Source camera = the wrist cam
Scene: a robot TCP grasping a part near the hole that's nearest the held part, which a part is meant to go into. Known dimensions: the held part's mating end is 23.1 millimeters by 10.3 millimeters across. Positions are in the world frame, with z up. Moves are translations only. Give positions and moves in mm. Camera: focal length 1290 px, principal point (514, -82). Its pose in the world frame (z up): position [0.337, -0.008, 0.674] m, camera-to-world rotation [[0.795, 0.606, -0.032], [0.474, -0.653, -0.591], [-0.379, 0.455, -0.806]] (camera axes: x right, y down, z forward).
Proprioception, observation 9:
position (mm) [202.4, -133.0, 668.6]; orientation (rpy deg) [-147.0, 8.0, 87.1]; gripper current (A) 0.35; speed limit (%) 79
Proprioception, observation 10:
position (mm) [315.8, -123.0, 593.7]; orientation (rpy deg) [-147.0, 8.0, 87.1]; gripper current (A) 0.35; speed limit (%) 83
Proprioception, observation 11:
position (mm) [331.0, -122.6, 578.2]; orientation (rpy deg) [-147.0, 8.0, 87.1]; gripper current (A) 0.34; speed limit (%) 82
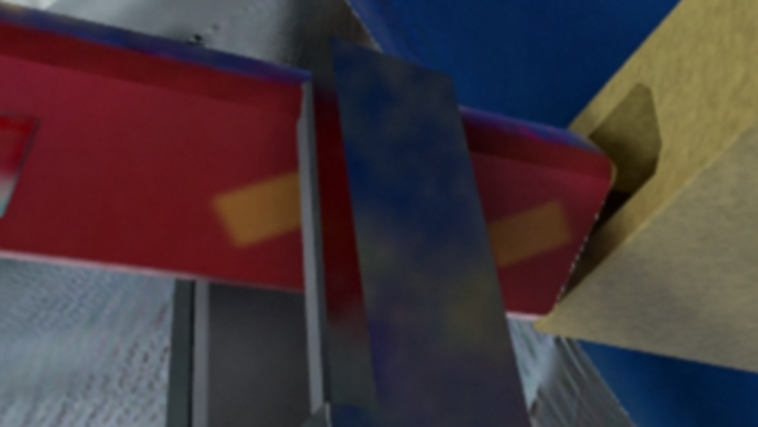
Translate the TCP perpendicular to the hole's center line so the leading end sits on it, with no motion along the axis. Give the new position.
[328.0, -117.9, 573.2]
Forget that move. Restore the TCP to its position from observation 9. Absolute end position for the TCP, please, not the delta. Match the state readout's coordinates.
[202.4, -133.0, 668.6]
